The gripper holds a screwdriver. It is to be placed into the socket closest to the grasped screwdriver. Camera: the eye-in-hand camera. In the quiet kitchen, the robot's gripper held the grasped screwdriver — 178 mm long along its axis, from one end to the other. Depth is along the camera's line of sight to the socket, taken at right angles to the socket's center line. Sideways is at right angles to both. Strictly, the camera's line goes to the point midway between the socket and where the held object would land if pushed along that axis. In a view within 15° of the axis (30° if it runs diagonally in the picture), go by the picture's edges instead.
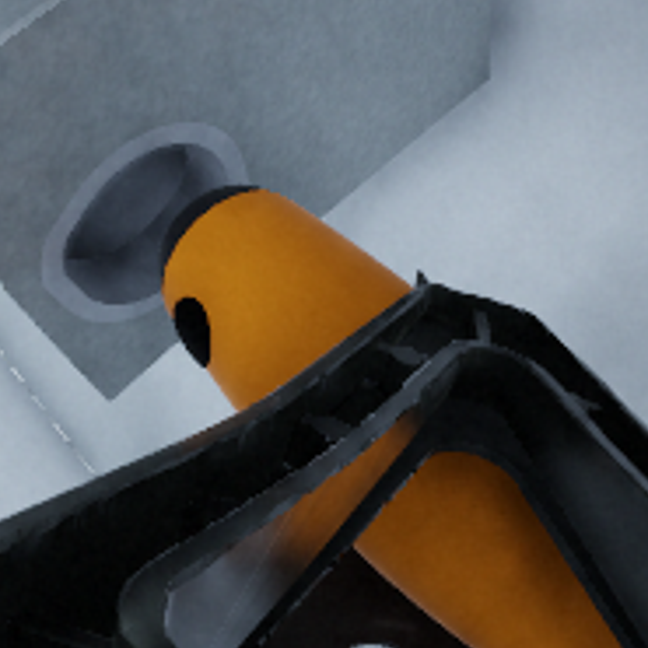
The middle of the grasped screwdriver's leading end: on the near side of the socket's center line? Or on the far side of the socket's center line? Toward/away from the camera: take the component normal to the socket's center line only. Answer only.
near side

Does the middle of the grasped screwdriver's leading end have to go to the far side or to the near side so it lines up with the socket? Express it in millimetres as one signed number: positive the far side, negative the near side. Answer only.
3.7

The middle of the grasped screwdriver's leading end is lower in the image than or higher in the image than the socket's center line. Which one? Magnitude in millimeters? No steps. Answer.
higher, 4.6 mm

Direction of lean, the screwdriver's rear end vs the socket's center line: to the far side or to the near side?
near side

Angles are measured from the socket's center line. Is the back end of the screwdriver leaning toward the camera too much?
Yes

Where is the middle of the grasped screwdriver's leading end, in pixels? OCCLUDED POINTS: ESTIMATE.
(211, 238)

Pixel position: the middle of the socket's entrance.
(153, 227)

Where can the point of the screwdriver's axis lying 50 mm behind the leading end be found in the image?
(463, 489)

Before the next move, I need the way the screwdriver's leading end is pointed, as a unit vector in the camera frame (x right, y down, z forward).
[-0.64, -0.57, 0.51]

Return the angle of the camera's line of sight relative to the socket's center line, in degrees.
51 degrees

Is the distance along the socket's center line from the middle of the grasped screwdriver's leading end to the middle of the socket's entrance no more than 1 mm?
no

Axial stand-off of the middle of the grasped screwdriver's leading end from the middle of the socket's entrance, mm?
11.9 mm

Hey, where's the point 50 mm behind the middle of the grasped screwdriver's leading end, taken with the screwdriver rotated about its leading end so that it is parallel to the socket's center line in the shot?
(485, 485)

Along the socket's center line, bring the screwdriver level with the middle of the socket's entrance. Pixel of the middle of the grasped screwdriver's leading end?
(163, 194)
